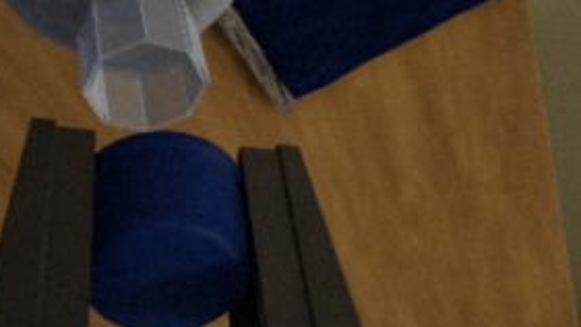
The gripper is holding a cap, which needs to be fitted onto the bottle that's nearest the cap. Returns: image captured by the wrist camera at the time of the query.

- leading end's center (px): (160, 198)
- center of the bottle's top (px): (146, 87)
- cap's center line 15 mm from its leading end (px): (163, 253)
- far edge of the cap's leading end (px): (169, 257)
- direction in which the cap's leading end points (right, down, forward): [-0.07, -0.67, 0.74]
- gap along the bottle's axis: 29.9 mm
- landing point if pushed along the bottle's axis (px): (143, 95)
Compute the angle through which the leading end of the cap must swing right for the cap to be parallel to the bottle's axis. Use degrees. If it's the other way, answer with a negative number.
-4.3
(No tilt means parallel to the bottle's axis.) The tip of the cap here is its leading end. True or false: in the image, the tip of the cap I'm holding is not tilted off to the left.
True
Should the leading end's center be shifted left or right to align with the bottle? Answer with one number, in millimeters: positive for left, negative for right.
-0.9
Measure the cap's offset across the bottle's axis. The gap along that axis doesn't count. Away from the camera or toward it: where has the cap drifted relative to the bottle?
Away from it
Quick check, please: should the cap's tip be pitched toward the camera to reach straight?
Yes
